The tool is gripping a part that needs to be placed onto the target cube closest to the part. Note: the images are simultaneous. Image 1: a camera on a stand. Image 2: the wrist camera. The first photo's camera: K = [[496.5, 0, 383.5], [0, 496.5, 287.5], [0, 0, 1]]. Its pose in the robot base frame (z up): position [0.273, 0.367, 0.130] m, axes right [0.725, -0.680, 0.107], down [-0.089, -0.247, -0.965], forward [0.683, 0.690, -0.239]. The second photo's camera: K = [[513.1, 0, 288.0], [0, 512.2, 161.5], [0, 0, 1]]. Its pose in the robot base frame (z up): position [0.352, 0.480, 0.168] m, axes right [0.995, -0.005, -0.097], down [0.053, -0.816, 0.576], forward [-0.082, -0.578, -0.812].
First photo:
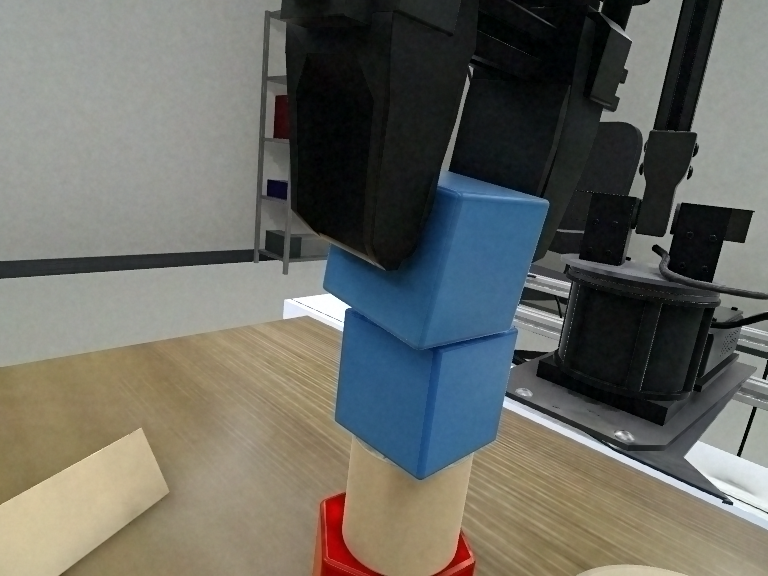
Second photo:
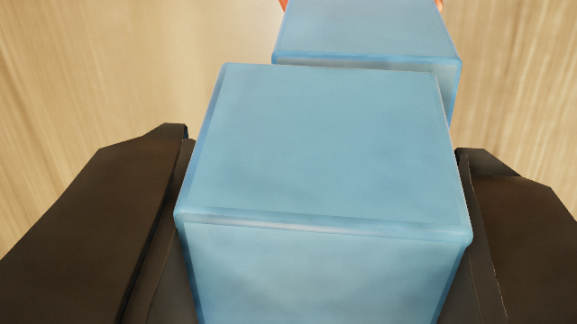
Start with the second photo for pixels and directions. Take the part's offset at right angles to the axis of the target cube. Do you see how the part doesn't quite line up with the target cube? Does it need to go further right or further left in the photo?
It needs to go further right.
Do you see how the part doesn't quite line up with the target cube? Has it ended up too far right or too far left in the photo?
It's ended up too far left.
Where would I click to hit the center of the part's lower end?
[321, 147]
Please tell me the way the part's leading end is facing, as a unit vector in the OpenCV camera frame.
[0.08, -0.68, 0.73]
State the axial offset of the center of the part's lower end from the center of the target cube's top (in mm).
2.6 mm
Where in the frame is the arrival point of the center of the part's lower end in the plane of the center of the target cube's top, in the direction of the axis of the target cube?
[322, 138]
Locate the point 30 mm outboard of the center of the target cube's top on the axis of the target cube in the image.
[363, 282]
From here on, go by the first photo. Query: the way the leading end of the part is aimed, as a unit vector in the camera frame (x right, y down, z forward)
[-0.20, 0.93, 0.32]
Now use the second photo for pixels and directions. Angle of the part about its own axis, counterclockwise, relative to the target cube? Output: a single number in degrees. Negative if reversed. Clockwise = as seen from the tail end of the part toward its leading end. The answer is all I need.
-1
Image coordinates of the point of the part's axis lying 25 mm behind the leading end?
[314, 281]
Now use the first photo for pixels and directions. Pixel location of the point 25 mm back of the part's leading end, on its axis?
[443, 196]
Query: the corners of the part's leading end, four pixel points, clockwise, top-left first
[319, 288], [415, 281], [512, 332], [416, 353]
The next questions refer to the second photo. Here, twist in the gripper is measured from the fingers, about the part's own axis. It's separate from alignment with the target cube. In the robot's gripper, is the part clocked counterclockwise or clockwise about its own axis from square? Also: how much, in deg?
0°
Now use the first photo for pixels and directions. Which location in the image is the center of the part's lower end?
[416, 310]
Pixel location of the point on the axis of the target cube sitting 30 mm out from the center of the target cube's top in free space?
[450, 182]
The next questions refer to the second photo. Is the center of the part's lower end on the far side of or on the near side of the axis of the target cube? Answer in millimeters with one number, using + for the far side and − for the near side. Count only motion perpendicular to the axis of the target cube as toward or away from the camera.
0.1
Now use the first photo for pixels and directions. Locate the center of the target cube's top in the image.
[431, 318]
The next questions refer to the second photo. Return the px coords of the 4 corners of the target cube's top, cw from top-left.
[269, 51], [467, 57], [434, 213], [273, 203]
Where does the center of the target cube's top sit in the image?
[359, 139]
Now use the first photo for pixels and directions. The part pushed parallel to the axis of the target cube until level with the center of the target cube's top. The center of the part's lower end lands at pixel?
[414, 321]
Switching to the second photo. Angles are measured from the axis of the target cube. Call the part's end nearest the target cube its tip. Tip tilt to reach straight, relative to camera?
7° away from the camera.
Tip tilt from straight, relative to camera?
7° toward the camera.
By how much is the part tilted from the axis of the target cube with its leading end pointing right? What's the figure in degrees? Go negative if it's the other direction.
-1
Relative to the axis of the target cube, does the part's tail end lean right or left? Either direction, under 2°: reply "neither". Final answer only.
neither
